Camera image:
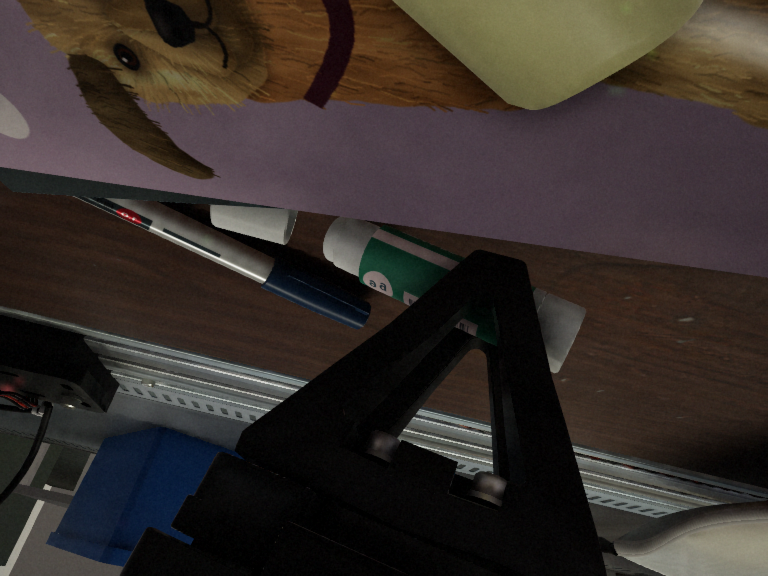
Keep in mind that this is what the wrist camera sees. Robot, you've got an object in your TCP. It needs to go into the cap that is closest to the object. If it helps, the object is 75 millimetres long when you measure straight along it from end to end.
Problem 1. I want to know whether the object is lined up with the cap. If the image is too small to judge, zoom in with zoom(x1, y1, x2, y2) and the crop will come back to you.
zoom(250, 110, 490, 350)
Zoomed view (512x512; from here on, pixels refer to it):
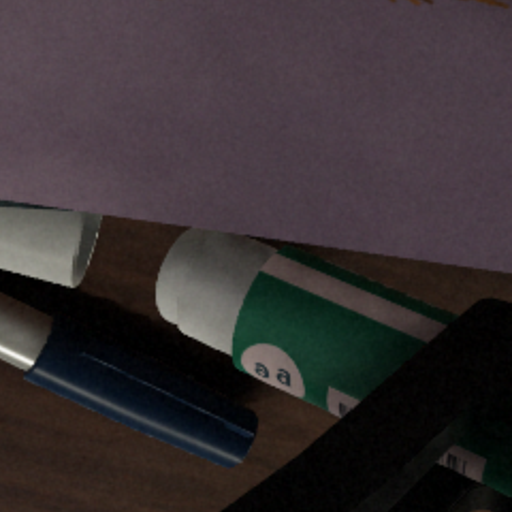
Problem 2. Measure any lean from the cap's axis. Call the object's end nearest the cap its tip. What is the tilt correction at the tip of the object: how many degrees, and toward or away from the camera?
23° toward the camera
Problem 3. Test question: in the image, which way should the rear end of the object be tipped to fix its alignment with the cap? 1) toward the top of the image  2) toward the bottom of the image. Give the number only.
1
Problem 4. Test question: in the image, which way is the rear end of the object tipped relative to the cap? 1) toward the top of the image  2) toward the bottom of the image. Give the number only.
2
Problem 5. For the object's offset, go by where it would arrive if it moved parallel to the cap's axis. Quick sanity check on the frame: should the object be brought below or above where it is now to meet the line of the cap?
Above
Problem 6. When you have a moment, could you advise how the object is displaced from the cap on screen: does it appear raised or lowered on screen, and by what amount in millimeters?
Lowered, 3.8 mm
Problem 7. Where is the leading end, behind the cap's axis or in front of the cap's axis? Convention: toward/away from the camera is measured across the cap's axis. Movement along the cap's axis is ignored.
Behind
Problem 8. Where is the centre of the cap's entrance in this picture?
[93, 219]
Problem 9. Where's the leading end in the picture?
[182, 270]
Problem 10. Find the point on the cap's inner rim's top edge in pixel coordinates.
[107, 158]
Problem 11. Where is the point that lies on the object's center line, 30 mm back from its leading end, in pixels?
[364, 351]
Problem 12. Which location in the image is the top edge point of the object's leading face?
[201, 222]
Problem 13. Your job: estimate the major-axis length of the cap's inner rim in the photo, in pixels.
123 px
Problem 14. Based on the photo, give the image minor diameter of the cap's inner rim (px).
16 px
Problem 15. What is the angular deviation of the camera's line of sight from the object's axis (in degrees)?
65°
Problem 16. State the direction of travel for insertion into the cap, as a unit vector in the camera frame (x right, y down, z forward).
[-0.97, -0.25, -0.07]
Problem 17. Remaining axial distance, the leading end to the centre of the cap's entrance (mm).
13.1 mm
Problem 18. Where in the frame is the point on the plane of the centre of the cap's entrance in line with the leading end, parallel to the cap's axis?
[93, 247]
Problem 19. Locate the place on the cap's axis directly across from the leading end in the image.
[186, 243]
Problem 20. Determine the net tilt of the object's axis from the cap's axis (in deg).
25°
